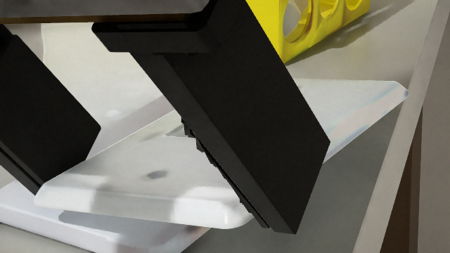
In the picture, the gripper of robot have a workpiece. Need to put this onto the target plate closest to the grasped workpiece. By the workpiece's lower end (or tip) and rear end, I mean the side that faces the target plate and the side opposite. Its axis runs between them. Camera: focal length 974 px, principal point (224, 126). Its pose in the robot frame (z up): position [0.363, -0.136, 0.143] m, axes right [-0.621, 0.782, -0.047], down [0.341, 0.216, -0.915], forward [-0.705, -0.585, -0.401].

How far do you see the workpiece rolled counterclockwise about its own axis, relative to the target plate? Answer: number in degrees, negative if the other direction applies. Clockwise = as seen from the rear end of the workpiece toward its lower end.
0

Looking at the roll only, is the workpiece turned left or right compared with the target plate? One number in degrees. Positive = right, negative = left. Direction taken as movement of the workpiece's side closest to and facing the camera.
0

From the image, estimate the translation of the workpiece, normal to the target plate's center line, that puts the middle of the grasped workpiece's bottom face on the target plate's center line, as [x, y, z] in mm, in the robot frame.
[-4.5, -30.3, 0.0]

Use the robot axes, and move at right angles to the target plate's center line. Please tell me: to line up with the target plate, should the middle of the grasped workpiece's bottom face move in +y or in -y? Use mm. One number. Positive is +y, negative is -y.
-30.3

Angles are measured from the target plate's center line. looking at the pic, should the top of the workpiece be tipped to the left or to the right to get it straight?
right

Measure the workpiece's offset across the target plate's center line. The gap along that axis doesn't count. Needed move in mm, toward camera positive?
-23.4 mm

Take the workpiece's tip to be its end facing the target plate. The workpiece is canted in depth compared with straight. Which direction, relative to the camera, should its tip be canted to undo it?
Away from the camera

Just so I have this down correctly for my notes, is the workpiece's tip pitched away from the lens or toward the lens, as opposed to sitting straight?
Toward

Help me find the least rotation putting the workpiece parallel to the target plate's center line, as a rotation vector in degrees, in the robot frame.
[-8, 0, 0]
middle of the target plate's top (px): (173, 149)

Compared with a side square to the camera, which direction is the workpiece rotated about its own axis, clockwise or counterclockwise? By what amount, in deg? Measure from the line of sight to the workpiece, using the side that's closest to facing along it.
clockwise, 35°
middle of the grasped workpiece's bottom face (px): (234, 146)
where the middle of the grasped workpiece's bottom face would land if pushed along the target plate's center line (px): (236, 176)
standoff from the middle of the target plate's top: 10.3 mm
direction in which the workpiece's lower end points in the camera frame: [0.16, 0.94, 0.31]

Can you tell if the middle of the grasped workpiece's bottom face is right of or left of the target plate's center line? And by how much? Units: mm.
right, 19.9 mm

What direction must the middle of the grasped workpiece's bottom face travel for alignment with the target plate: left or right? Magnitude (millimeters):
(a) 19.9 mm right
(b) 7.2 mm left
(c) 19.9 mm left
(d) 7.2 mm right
c
